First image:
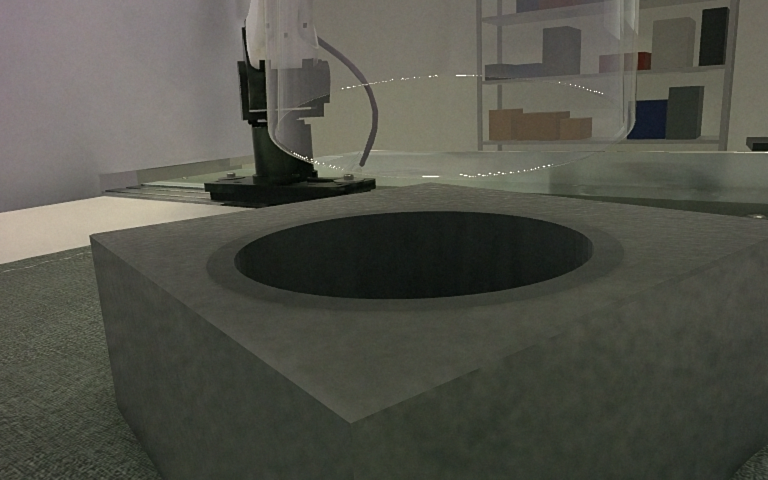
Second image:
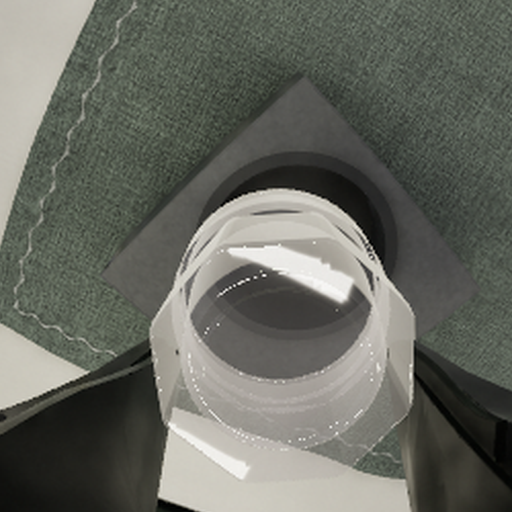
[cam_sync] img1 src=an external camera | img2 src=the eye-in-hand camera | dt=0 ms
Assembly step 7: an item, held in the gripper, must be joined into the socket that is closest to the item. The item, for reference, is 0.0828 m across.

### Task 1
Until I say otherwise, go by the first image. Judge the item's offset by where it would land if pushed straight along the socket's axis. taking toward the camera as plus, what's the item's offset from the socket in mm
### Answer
-3.5 mm
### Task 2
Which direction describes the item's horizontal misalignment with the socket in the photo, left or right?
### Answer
Right
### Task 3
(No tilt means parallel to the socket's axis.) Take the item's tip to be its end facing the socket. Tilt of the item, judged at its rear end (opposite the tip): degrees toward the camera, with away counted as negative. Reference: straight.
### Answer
15°
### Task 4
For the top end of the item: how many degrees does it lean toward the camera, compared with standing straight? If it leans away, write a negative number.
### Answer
+15°
